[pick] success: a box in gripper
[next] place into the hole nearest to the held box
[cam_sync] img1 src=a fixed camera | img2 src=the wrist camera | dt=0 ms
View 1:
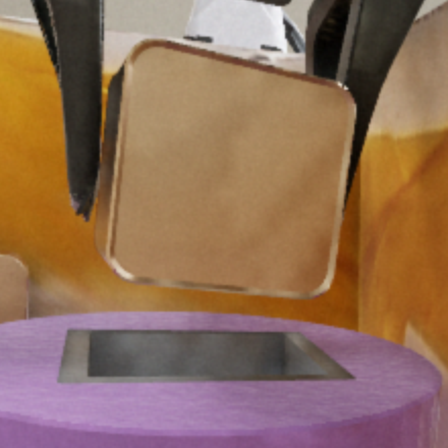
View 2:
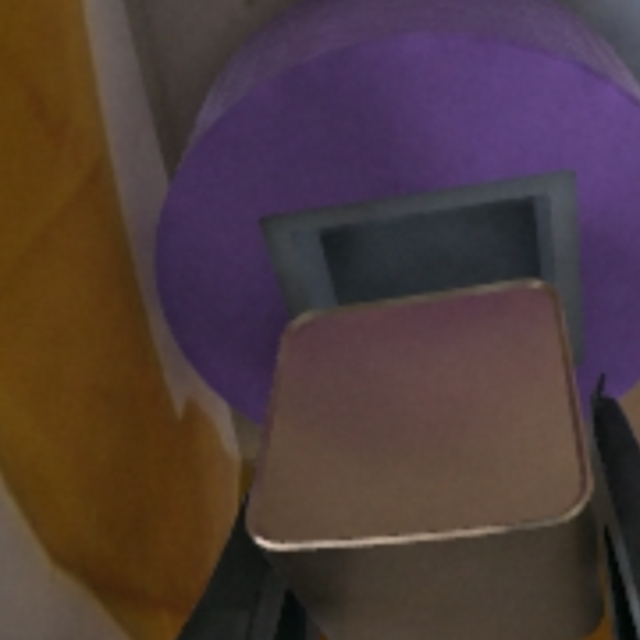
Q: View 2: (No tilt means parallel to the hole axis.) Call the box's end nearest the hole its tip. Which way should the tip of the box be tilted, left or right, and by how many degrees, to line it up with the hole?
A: Left, 3.7 degrees

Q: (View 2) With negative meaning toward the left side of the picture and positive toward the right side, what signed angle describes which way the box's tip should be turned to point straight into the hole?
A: -3.7°

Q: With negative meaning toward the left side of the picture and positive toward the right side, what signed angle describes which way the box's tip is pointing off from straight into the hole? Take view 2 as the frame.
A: +3.7°

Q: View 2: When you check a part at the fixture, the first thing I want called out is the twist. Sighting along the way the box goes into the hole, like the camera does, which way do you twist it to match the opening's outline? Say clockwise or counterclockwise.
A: clockwise

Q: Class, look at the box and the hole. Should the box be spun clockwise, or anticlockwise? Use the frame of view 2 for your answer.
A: clockwise

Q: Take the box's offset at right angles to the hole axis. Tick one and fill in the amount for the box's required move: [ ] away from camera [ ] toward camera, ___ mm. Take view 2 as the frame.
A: Toward camera, 4 mm

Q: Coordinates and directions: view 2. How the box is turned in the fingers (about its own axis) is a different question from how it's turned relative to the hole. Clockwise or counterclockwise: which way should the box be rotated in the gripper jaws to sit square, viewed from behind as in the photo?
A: Clockwise

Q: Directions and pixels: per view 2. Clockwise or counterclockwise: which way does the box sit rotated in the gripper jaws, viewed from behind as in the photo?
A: Counterclockwise
